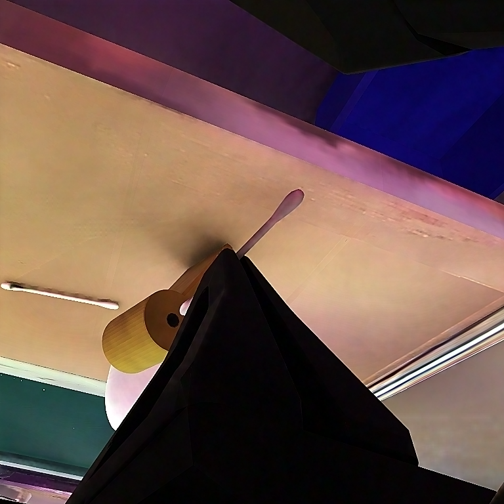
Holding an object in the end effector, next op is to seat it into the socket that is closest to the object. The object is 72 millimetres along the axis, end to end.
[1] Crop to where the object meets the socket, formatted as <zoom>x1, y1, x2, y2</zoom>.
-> <zoom>110, 270, 210, 370</zoom>
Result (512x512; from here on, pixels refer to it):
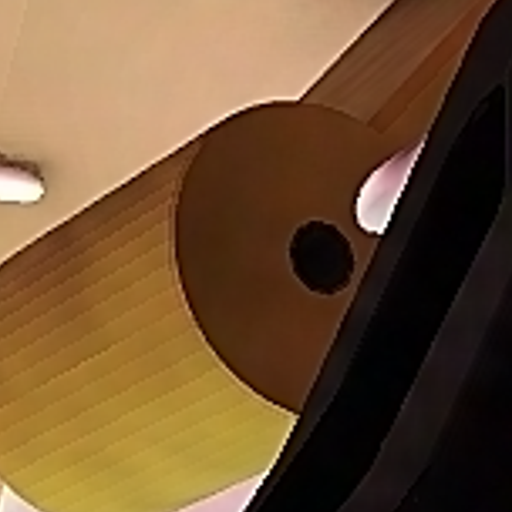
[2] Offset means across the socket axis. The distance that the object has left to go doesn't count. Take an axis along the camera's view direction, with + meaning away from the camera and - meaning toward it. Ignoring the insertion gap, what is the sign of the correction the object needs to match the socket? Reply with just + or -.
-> +
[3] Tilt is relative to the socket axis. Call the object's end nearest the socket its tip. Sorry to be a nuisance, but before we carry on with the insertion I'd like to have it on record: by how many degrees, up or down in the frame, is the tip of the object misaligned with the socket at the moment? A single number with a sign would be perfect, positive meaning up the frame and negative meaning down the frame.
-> -10°
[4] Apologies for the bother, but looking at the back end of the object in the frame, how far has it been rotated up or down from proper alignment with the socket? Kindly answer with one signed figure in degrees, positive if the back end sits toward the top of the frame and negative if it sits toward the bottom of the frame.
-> +10°
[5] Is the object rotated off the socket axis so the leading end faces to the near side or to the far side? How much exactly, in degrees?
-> far side, 3 degrees
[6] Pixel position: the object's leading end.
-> (368, 220)
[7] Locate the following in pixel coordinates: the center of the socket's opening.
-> (322, 257)
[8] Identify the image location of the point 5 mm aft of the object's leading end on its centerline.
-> (400, 188)
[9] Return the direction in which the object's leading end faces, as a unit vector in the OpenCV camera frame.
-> [-0.54, 0.53, 0.65]
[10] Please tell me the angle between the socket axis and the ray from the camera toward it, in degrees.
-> 38 degrees
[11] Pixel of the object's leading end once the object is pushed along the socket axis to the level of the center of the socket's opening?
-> (238, 292)
